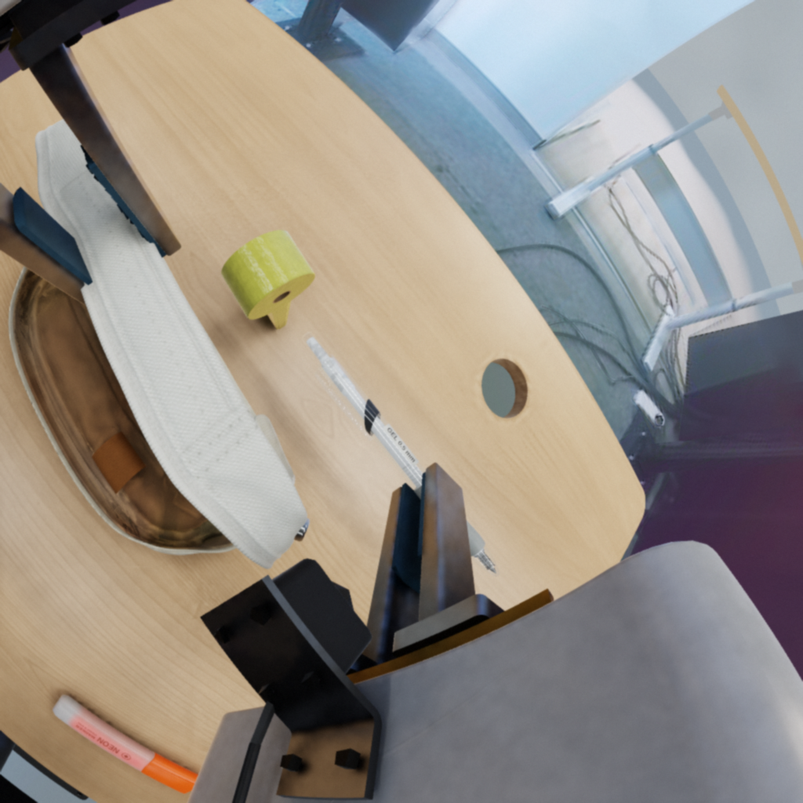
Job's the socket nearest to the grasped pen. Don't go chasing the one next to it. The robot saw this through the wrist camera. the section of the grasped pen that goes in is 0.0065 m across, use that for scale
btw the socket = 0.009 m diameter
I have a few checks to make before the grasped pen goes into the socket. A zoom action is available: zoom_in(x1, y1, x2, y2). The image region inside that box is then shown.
zoom_in(210, 260, 360, 410)
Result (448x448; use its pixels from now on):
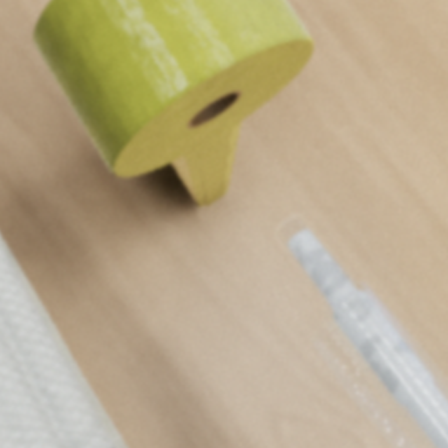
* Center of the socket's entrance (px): (214, 109)
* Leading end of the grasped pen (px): (286, 223)
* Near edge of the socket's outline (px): (210, 104)
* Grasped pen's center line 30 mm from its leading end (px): (400, 369)
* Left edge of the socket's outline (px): (190, 125)
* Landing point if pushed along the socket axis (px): (216, 112)
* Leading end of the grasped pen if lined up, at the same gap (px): (285, 221)
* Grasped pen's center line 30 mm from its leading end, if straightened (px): (389, 380)
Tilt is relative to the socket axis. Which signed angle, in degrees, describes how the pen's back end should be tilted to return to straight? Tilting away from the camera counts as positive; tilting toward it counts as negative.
+12°
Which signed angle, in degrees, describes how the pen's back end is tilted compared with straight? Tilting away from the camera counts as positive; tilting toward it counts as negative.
-12°
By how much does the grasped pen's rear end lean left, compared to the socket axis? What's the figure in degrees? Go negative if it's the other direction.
-4
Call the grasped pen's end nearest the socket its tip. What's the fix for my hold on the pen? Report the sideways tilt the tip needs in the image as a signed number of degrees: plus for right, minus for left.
4°
